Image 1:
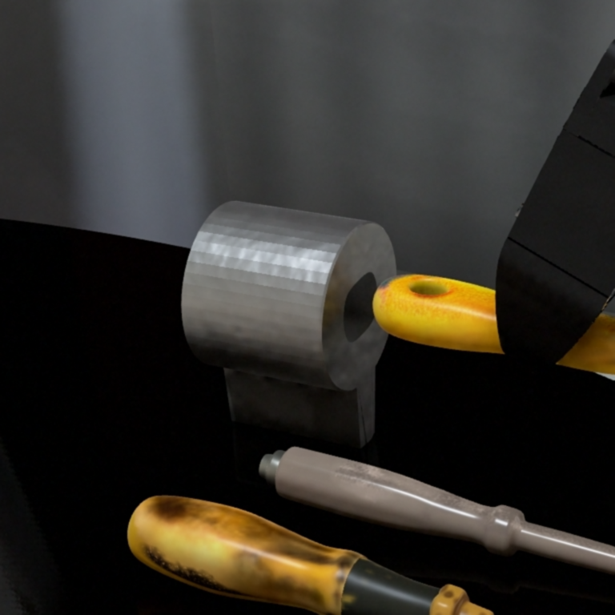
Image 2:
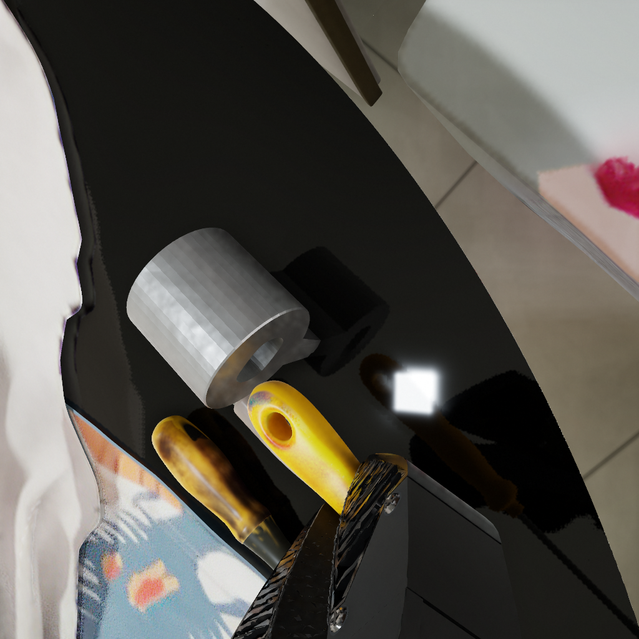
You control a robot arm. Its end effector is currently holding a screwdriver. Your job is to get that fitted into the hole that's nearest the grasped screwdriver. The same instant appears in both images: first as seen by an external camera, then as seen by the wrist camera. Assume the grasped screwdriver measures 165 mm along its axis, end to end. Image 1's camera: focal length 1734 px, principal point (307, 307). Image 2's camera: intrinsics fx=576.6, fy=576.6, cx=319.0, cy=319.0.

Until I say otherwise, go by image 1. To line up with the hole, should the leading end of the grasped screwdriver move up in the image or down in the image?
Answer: Down
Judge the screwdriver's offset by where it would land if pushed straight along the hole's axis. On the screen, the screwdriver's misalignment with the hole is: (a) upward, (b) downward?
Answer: (a) upward
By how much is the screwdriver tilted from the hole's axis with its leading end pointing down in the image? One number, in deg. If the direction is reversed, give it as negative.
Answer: -1
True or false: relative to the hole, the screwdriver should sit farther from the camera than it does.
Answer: True
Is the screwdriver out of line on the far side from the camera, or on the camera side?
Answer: On the camera side, 7.3 mm.
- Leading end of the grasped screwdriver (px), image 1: (374, 299)
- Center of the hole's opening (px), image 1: (360, 307)
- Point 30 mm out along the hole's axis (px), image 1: (462, 325)
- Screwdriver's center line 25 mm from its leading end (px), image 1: (460, 316)
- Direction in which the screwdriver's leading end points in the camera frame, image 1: [-0.88, -0.17, 0.45]
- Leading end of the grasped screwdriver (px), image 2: (255, 387)
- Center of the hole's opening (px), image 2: (260, 360)
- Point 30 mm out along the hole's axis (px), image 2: (320, 423)
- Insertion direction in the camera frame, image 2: [-0.68, -0.67, 0.30]
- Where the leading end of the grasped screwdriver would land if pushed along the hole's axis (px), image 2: (242, 372)
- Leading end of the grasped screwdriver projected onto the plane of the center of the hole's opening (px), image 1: (351, 295)
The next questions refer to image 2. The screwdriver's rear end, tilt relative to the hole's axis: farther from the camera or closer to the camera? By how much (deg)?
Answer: 1 degree farther
